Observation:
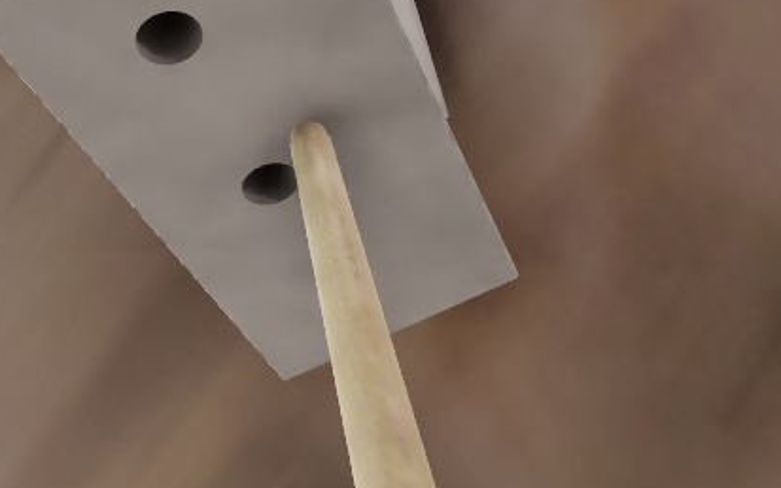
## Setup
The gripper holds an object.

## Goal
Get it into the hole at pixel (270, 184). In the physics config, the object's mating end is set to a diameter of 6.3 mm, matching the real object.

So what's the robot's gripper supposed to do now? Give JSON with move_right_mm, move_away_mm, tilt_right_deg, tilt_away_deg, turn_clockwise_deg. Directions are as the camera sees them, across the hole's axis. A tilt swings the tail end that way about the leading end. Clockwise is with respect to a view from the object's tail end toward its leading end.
{"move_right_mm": -7.1, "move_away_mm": 8.9, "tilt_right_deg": 4, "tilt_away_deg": 1, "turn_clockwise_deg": 0}
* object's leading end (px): [307, 130]
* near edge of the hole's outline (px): [264, 165]
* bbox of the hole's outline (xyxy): [241, 163, 299, 204]
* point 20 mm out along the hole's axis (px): [306, 314]
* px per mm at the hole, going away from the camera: 4.7
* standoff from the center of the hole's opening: 0.5 mm
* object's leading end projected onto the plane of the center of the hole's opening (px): [306, 127]
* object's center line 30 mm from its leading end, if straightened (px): [380, 340]
